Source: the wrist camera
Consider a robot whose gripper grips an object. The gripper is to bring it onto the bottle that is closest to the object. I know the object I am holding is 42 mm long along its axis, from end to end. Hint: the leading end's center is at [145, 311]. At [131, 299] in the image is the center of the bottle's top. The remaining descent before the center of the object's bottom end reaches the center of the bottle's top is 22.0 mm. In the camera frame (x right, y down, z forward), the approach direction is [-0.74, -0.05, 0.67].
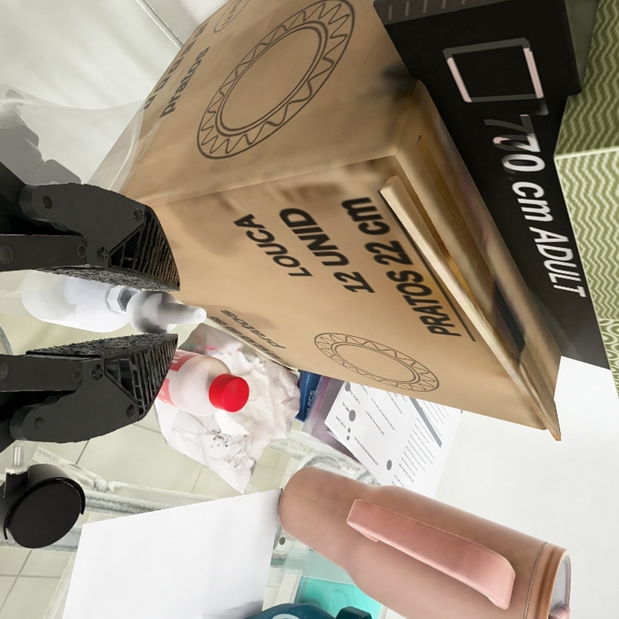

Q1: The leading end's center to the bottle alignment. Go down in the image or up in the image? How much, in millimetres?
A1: 5.1 mm up

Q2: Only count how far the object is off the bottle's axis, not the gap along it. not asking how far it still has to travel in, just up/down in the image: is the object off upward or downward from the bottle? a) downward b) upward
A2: a

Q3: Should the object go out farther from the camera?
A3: Yes

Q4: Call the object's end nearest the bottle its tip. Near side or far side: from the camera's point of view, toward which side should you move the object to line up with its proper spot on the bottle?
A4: Far side

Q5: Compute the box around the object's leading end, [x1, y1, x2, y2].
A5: [125, 290, 165, 332]

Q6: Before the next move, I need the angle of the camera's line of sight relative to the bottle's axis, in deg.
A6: 25

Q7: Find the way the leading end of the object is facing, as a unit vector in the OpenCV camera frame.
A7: [-0.76, -0.03, 0.65]

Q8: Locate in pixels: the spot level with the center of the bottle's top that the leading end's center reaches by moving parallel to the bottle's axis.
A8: [124, 309]

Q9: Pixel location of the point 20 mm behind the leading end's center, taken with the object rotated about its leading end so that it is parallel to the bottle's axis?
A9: [168, 314]
